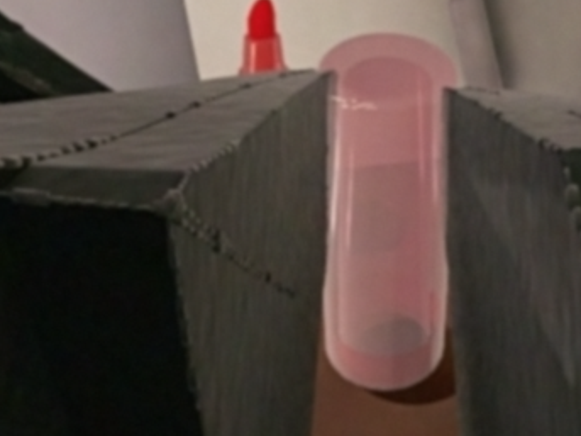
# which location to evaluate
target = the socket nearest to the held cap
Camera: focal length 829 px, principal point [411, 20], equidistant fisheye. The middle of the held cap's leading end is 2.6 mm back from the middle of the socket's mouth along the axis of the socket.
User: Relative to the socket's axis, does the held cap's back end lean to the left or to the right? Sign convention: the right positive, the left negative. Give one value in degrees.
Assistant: 0
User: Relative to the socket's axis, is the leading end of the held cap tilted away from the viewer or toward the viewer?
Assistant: Away
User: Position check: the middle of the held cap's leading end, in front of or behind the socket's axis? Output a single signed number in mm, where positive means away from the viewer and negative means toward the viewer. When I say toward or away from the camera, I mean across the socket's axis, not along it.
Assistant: 0
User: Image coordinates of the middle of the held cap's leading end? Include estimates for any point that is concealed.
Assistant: [384, 344]
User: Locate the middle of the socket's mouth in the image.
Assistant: [412, 359]
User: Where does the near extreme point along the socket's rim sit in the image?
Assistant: [411, 405]
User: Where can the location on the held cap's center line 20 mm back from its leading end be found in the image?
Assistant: [385, 221]
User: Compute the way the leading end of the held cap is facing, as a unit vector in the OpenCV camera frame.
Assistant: [-0.03, 0.88, 0.48]
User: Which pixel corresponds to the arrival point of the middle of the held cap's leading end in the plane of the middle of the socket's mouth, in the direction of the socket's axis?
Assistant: [384, 359]
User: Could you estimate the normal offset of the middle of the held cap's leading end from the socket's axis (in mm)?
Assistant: 3
